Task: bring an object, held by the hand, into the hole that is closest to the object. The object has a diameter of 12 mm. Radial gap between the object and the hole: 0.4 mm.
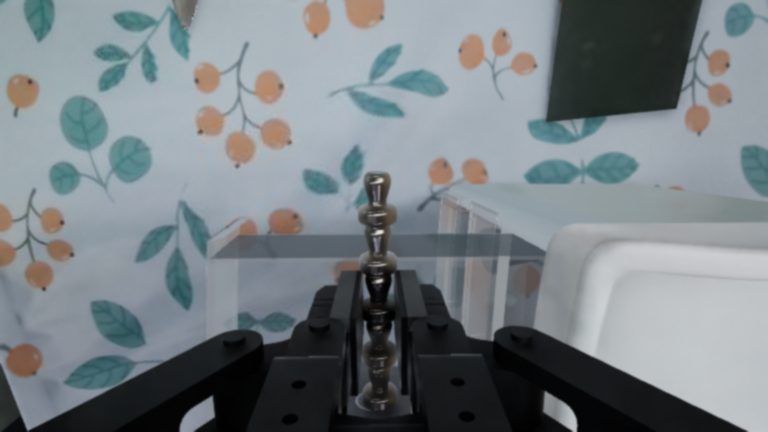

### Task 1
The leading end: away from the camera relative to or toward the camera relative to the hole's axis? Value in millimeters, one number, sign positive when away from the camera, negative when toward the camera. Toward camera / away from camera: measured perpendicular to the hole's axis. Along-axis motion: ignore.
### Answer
-5.2
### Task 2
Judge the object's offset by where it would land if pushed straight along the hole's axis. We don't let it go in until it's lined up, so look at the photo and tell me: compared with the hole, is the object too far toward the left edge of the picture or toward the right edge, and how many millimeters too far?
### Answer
Toward the right edge, 1.5 mm
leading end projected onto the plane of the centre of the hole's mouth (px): [380, 408]
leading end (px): [380, 403]
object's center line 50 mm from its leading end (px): [378, 263]
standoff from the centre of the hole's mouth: 1.8 mm
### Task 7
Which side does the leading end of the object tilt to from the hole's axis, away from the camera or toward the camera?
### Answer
away
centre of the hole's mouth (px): [375, 399]
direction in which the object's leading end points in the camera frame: [0.01, 0.97, 0.24]
